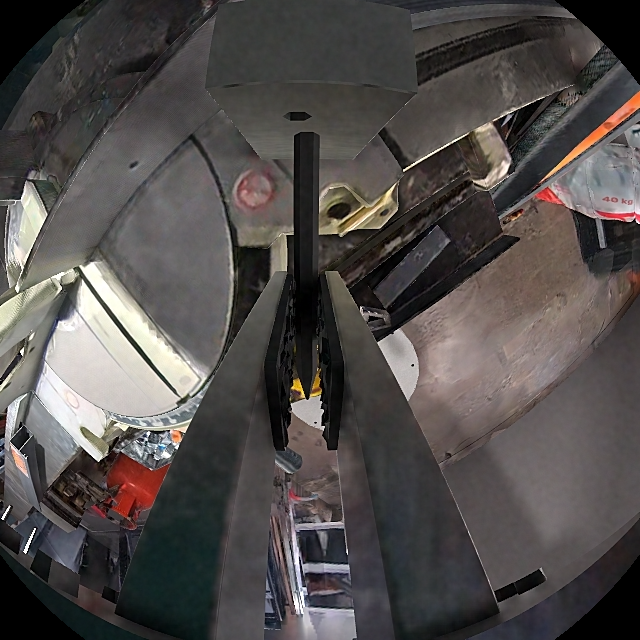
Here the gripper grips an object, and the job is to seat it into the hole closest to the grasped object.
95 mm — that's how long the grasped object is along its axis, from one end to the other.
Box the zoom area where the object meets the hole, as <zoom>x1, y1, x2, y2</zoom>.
<zoom>170, 40, 380, 250</zoom>
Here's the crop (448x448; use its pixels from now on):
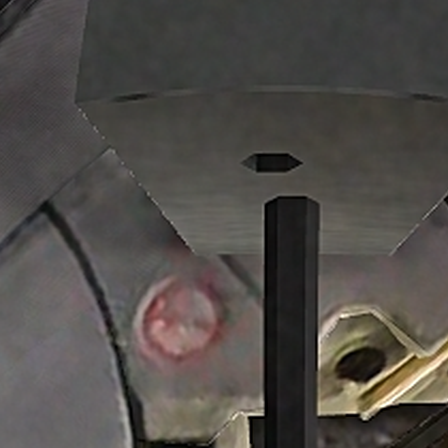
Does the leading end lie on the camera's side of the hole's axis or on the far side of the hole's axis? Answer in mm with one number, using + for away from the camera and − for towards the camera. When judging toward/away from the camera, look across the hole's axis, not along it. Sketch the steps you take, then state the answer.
Leading end at [292, 201], hole at [271, 163]
Gap along the axis ≈ 9.7 mm
Pushed straight in, it lands at [293, 143]
Its miss has a component of 20.2 px towards the camera
Scale that way ≈ 2.26 px/mm
Offset = 20.2 / 2.26 = 8.9 mm
Answer: -8.9
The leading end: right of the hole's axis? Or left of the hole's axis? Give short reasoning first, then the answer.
Leading end at [292, 201], hole at [271, 163]
Gap along the axis ≈ 9.7 mm
Pushed straight in, it lands at [293, 143]
Its miss has a component of 21.6 px right
Scale that way ≈ 6.64 px/mm
Offset = 21.6 / 6.64 = 3.3 mm
Answer: right
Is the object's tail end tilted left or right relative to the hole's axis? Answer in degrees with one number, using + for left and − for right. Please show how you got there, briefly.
Leading end at [292, 201]
30 mm back along its center line: [290, 400]
If it were straight, that would be at [289, 400]
The difference has a component of 1.2 px right
At about 6.93 px/mm, that's 1.2 / 6.93 = 0.2 mm
Its tail end leans asin(0.2 / 30) = 0° that way
Answer: 0
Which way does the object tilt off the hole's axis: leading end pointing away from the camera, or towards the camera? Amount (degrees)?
towards, 1 degree
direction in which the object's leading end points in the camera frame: [0.01, -0.92, -0.39]
